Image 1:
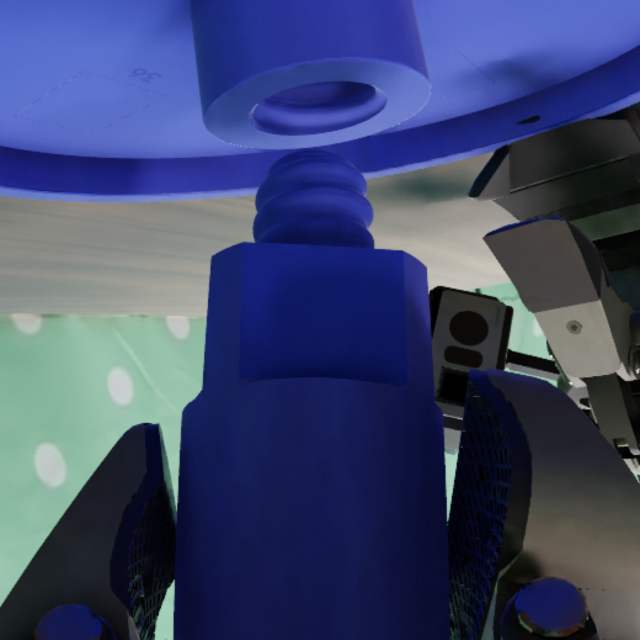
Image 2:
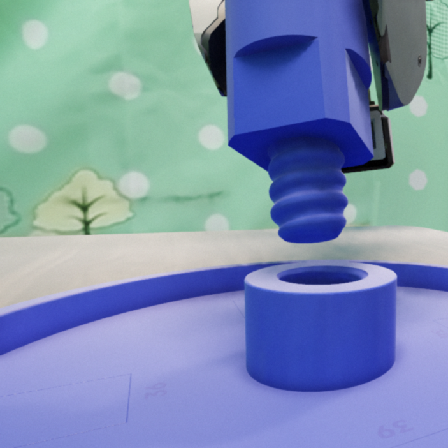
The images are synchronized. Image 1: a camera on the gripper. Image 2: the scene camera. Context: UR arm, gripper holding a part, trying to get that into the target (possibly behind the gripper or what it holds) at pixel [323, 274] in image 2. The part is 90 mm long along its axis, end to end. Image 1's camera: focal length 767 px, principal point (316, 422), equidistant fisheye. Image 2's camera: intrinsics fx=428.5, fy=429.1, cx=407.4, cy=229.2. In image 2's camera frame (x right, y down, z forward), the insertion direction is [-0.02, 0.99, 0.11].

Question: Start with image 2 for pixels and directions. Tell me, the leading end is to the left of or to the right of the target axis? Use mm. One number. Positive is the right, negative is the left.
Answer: -3.6
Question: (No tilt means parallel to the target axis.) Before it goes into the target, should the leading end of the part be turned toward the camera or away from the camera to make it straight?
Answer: away
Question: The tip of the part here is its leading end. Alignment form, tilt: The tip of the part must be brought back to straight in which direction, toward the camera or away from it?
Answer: The tip must be brought back 19° away from the camera.
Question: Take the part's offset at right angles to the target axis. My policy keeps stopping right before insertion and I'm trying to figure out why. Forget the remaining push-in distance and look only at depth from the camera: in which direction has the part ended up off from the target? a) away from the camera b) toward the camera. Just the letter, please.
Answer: b
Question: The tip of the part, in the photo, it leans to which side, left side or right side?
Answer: right
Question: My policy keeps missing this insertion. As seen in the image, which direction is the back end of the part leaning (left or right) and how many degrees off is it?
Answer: Left, 3 degrees
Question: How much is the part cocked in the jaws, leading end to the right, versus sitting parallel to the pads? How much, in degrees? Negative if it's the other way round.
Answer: +1
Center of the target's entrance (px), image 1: (319, 110)
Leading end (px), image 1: (313, 173)
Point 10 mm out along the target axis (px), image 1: (326, 159)
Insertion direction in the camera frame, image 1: [-0.14, -0.99, -0.02]
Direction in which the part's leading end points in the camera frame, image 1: [0.00, -0.96, 0.29]
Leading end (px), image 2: (311, 237)
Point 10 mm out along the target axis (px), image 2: (323, 240)
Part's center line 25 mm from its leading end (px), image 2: (305, 154)
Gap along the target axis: 11.4 mm
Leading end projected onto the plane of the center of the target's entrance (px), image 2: (311, 277)
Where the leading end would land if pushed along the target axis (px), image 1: (304, 119)
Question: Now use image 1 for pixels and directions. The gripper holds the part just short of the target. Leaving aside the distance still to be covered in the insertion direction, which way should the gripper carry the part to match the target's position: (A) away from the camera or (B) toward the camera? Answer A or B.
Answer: B
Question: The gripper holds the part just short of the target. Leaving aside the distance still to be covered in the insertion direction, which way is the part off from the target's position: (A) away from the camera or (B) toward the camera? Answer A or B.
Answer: A
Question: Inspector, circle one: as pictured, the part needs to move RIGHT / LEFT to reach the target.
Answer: Right
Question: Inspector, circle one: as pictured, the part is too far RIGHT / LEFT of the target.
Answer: Left
